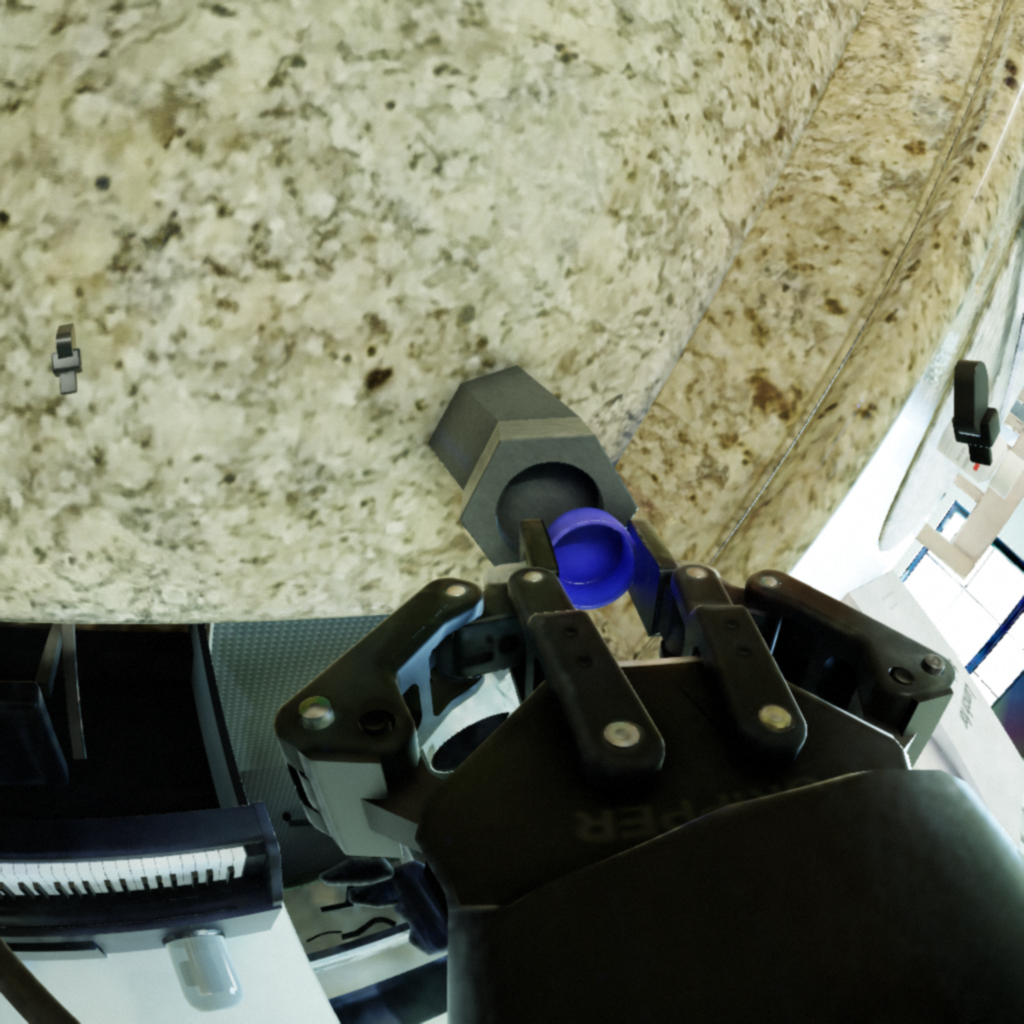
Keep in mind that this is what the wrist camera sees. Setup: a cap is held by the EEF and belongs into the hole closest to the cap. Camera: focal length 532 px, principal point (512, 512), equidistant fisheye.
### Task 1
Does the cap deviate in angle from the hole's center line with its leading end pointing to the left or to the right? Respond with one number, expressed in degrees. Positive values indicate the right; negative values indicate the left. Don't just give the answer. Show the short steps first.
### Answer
Leading end at (582, 546)
10 mm back along its center line: (588, 558)
If it were straight, that would be at (587, 560)
The difference has a component of 0.9 px to the right
At about 3.23 px/mm, that's 0.9 / 3.23 = 0.3 mm
Its back end leans asin(0.3 / 10) = 2° that way, so its leading end points to the left
Answer: -2
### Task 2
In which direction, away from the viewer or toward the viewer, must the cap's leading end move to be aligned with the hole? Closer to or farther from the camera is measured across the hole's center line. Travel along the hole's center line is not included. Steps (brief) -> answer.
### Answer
Leading end at (582, 546), hole at (550, 514)
Gap along the axis ≈ 4.3 mm
Pushed straight in, it lands at (580, 541)
Its miss has a component of 35.4 px away from the viewer
Scale that way ≈ 2.77 px/mm
Offset = 35.4 / 2.77 = 12.8 mm
Answer: toward
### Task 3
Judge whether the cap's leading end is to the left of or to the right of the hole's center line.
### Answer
right
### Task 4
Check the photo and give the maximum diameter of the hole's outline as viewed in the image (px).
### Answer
109 px
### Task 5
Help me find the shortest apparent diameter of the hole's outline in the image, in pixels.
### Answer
99 px
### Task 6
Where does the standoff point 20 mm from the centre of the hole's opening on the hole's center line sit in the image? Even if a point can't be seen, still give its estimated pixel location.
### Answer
(557, 539)
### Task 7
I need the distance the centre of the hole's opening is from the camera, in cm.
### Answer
17.3 cm
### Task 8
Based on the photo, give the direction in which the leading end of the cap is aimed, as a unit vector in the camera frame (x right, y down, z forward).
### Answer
[-0.05, -0.31, 0.95]
